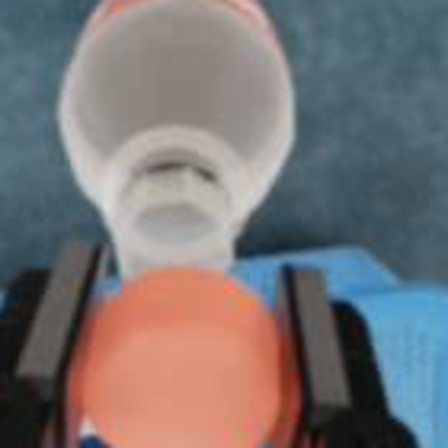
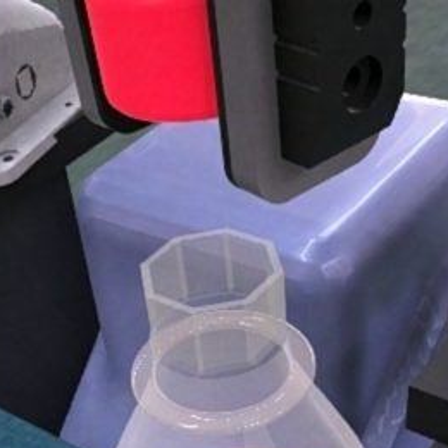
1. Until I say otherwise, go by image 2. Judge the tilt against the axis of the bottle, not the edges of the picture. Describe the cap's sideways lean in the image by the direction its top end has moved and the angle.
Left, 2.2°
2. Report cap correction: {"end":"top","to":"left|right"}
{"end":"top","to":"right"}
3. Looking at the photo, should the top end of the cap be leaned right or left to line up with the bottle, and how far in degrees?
Right, 2.2°
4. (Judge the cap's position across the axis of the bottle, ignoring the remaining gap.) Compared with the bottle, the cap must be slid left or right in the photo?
Left
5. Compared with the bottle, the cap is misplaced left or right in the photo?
Right
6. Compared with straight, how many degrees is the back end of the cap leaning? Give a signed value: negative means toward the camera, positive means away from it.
+2.9°
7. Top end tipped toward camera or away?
away
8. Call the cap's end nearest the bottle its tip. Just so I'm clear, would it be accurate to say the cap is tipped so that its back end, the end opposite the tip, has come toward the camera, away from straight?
No
